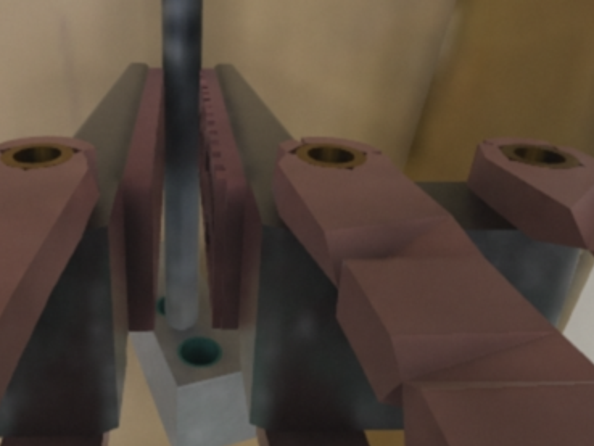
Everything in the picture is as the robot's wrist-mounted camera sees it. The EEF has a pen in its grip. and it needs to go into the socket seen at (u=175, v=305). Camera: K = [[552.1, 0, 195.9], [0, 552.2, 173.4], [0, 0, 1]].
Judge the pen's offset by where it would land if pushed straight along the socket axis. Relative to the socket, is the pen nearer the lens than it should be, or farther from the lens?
Nearer
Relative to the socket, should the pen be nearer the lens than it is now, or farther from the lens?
Farther
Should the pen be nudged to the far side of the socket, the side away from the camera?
Yes
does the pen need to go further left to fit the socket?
yes
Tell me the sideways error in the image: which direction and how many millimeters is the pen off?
Right, 2 mm
